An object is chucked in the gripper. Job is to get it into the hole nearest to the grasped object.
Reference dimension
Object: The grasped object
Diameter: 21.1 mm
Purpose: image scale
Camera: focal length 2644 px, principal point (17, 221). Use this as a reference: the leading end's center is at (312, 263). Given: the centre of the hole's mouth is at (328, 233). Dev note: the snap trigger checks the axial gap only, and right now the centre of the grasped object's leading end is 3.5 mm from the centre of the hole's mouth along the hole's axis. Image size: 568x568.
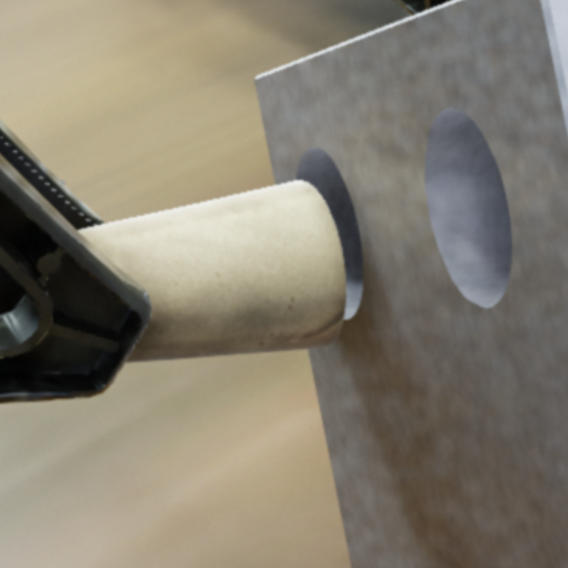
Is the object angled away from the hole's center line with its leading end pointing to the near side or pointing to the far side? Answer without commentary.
Far side
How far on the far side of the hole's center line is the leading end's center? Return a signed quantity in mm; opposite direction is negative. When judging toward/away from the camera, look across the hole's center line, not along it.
-1.9
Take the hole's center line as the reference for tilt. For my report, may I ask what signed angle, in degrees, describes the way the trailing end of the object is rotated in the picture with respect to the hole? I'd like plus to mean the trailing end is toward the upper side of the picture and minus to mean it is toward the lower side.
+3°
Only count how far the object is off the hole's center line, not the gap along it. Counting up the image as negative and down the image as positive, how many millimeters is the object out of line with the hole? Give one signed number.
+3.3 mm
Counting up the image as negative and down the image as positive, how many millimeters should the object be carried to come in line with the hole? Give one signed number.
-3.3 mm
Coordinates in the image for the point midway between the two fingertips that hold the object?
(102, 309)
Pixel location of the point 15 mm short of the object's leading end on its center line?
(200, 280)
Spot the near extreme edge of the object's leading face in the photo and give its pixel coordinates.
(345, 257)
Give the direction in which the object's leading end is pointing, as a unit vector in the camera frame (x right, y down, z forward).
[0.95, -0.14, 0.27]
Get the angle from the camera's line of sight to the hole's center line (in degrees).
70
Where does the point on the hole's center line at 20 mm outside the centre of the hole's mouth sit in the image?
(178, 263)
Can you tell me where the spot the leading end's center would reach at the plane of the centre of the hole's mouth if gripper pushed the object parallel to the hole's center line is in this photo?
(338, 258)
